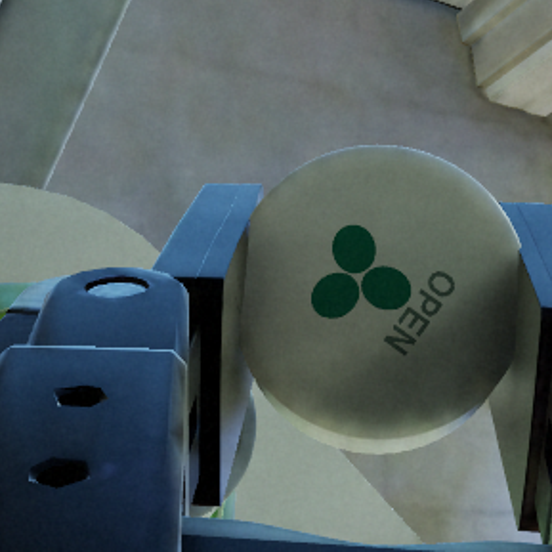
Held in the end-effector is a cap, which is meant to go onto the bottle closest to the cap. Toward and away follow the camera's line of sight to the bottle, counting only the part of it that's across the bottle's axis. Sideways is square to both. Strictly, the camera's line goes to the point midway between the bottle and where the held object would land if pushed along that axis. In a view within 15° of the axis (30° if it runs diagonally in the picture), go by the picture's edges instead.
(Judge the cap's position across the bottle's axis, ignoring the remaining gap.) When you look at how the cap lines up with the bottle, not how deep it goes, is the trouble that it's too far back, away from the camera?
Yes

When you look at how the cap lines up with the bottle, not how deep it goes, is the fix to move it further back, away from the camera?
No

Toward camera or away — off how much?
21.0 mm away from the camera.

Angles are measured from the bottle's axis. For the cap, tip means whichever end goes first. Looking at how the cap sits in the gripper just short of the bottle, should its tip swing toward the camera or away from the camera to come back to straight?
Its tip should swing 28° toward the camera.

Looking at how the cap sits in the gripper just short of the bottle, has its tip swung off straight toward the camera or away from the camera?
Its tip has swung 28° away from the camera.
